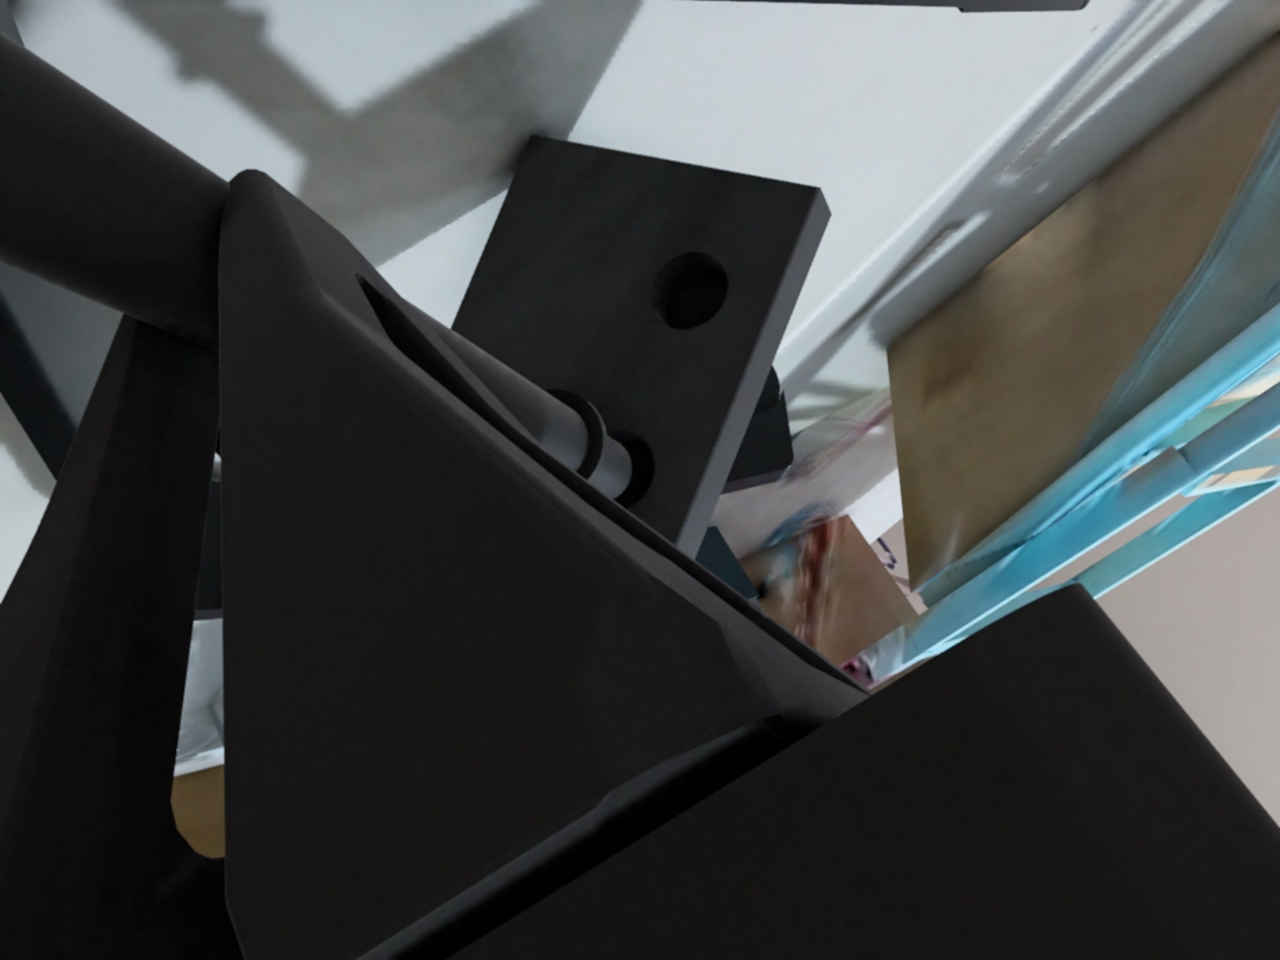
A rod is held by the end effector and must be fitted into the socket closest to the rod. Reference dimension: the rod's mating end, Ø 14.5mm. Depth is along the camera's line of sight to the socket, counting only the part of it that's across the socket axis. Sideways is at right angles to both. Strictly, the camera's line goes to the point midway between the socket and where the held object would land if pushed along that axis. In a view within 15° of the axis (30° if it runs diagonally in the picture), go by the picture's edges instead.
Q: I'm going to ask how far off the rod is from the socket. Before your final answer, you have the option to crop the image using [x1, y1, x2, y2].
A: [510, 360, 760, 610]
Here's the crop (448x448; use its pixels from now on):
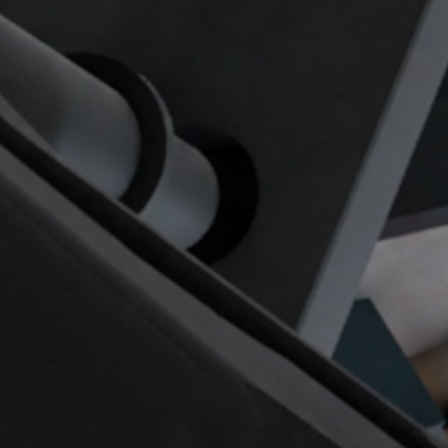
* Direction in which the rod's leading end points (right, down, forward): [0.29, 0.16, 0.94]
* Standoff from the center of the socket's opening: 5.8 mm
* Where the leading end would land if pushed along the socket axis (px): x=182, y=207
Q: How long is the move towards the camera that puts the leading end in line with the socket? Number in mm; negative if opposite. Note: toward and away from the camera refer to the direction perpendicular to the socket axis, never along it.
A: 0.2
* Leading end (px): x=162, y=197
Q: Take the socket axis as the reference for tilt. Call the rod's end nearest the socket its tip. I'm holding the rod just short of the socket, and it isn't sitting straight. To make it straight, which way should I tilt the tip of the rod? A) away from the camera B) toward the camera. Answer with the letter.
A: B
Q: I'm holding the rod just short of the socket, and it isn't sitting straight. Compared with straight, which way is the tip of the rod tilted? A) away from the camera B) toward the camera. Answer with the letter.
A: A
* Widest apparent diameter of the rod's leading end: 117 px
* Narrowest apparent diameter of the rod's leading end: 108 px
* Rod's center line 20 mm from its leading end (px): x=104, y=166
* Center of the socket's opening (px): x=189, y=197
